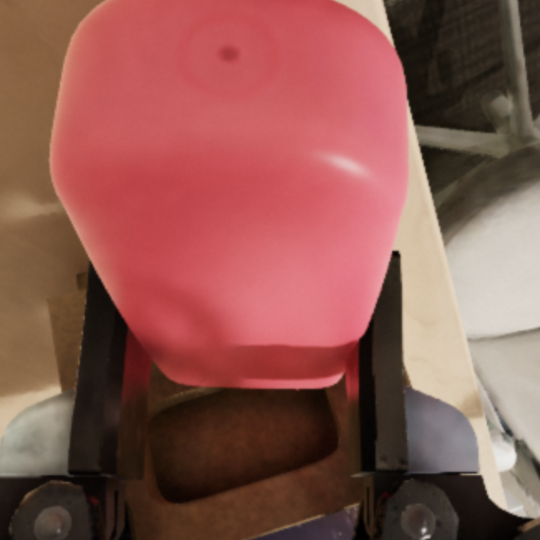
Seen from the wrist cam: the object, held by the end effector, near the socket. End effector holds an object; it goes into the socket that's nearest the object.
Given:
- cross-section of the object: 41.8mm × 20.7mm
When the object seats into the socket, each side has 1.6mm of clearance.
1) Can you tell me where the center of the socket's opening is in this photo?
[238, 430]

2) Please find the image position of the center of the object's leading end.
[254, 343]

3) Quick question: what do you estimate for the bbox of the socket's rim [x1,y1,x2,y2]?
[130, 353, 348, 514]

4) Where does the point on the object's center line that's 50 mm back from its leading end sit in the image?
[249, 275]

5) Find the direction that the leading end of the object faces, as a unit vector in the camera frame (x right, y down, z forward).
[-0.07, 0.33, 0.94]

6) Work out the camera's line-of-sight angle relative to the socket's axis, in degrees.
8°

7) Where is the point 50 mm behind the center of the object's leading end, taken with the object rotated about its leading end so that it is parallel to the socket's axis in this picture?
[232, 273]

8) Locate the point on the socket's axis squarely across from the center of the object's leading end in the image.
[237, 429]

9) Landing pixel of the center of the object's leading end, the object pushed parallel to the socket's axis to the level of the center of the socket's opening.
[255, 346]

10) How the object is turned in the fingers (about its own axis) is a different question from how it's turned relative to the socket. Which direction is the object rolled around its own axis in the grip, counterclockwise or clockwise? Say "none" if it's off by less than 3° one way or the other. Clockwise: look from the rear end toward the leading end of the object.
none

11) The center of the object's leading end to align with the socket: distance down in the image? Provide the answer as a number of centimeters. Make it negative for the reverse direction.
1.95

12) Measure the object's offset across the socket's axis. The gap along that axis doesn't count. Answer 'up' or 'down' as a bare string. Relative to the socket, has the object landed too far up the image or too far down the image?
up

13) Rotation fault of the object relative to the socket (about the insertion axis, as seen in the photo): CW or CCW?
CW

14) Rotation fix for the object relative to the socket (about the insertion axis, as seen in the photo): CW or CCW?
CCW
